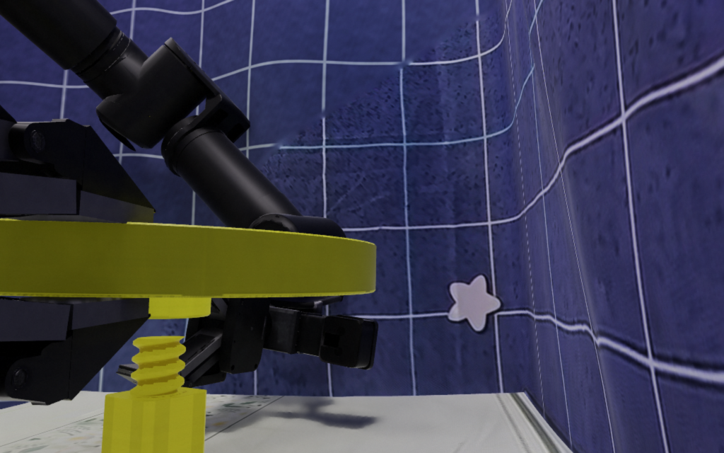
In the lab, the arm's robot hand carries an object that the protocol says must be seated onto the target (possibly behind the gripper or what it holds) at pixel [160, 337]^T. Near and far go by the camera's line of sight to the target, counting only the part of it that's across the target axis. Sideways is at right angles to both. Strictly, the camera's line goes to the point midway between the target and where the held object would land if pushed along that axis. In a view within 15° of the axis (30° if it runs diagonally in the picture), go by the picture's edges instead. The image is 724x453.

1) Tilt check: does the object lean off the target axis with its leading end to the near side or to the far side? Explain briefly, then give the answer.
If it were straight, the object would be seen about 89° from end-on
It's seen about 85° from end-on
Its back end leans 89 - 85 = 4° to the near side, so its leading end points to the far side
Answer: Far side
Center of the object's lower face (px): [163, 315]
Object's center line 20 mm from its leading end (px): [165, 271]
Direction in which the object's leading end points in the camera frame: [-0.02, 1.00, -0.09]
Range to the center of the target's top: 24.6 cm
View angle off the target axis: 87°
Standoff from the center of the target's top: 9.6 mm
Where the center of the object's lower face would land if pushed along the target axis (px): [162, 336]
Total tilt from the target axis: 4°
